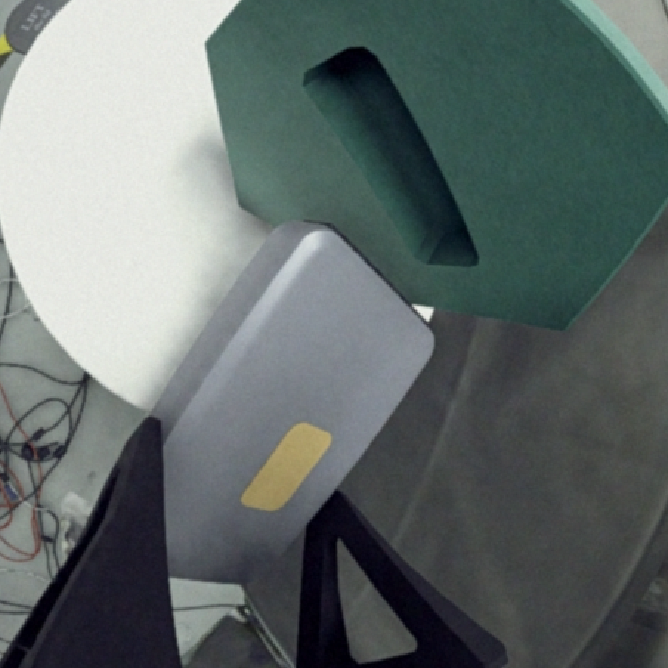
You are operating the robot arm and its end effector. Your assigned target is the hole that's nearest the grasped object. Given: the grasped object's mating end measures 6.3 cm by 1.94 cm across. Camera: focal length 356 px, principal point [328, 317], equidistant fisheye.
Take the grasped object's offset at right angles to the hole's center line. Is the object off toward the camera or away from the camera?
away from the camera
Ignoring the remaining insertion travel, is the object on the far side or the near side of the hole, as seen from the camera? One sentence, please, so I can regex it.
It is on the far side.
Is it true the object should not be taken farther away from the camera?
Yes
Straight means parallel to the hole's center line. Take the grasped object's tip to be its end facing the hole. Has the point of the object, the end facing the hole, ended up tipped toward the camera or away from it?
Toward the camera
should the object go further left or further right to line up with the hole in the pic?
further left
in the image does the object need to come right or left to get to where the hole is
left
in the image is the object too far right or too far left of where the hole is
too far right
